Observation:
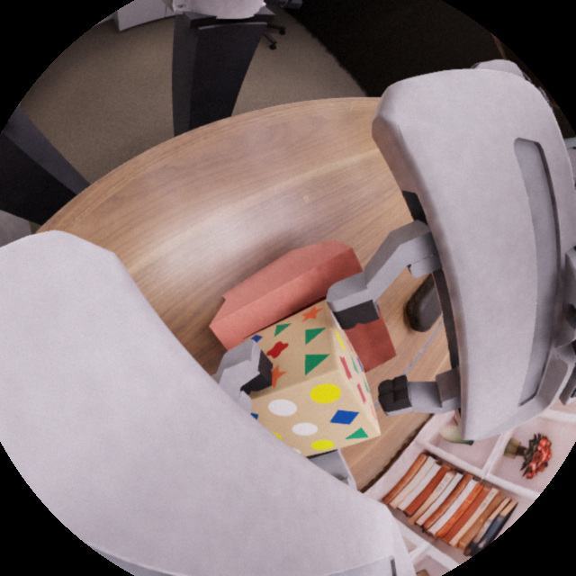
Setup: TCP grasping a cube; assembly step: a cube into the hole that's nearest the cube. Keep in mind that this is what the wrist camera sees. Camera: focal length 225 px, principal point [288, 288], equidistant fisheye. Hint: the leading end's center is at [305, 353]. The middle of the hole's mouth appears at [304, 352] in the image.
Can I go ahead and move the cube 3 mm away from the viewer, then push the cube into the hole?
No. Swing the cube's rear end 6 degrees to the right and 4 degrees toward the viewer, pivoting on its leading end. Then make that move, and guide it straight in.

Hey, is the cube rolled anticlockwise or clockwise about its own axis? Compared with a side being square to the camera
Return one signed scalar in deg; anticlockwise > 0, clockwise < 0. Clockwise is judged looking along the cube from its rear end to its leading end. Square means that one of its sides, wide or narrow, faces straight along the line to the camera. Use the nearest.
+29
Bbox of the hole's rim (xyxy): [243, 295, 359, 395]
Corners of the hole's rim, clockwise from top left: [243, 338], [325, 295], [359, 362], [288, 395]
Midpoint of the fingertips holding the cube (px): [288, 398]
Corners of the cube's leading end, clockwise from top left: [244, 337], [325, 298], [362, 364], [290, 392]
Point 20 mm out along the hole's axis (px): [307, 371]
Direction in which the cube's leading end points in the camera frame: [0.07, -0.38, 0.92]
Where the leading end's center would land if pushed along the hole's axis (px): [305, 349]
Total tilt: 7 degrees
